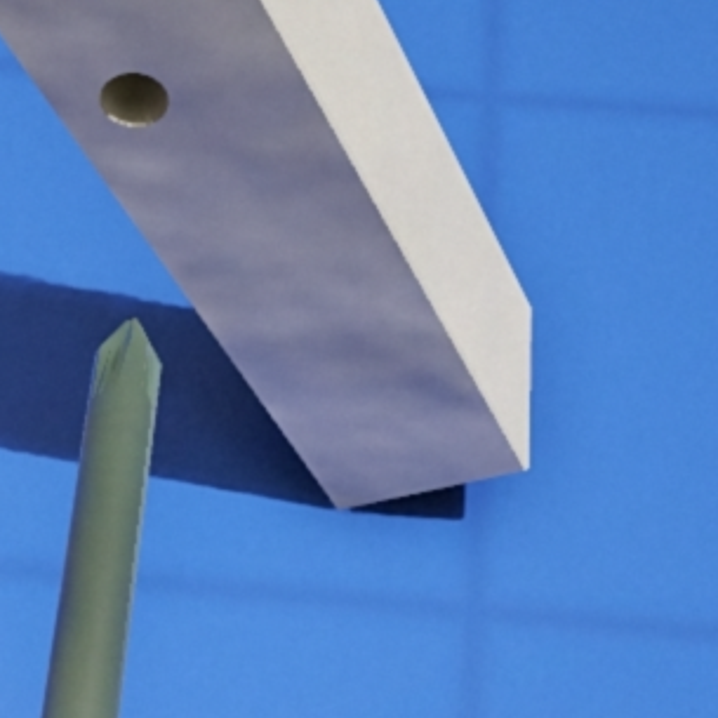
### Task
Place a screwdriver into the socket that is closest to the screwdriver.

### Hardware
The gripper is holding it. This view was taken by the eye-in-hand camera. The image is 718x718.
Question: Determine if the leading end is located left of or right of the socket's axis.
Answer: Right
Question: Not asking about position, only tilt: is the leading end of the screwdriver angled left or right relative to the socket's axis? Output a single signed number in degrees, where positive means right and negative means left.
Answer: -0.5
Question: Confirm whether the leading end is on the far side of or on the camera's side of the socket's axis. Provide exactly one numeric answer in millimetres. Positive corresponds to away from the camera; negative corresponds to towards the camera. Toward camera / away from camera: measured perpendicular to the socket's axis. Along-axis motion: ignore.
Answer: 0.6
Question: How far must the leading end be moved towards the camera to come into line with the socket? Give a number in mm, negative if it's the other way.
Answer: 0.6
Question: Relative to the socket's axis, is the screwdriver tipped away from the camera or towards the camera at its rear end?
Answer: Towards
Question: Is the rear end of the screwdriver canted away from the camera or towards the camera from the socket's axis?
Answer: Towards
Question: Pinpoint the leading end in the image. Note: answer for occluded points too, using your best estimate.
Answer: (133, 323)
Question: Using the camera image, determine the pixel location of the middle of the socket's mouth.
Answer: (134, 100)
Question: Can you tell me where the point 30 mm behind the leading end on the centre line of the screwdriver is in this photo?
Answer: (99, 572)
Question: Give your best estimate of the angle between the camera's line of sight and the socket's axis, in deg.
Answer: 42.6 degrees
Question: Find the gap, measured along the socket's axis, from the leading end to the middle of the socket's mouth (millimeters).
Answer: 28.0 mm
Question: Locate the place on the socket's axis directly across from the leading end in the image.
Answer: (99, 314)
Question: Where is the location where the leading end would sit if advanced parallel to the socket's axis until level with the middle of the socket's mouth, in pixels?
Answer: (164, 109)
